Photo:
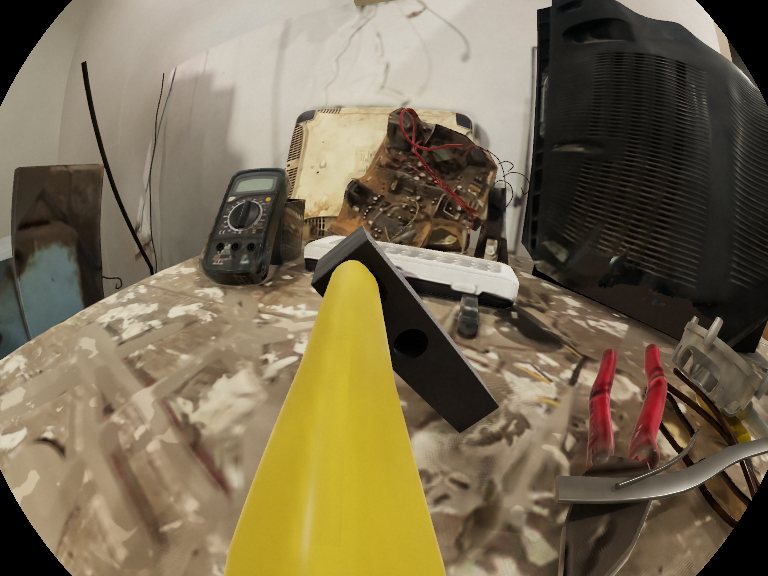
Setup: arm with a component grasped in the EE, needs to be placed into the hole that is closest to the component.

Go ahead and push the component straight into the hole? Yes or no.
No. Swing the component's tail end 4° right, pivoting on its leading end. Move the component 0.002 m right and 0.005 m to the far side. Then slide it straight in.
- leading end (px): (355, 280)
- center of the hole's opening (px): (363, 290)
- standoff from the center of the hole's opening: 0.003 m
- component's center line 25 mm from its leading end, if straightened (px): (359, 314)
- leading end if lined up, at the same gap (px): (364, 293)
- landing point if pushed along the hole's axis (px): (354, 277)
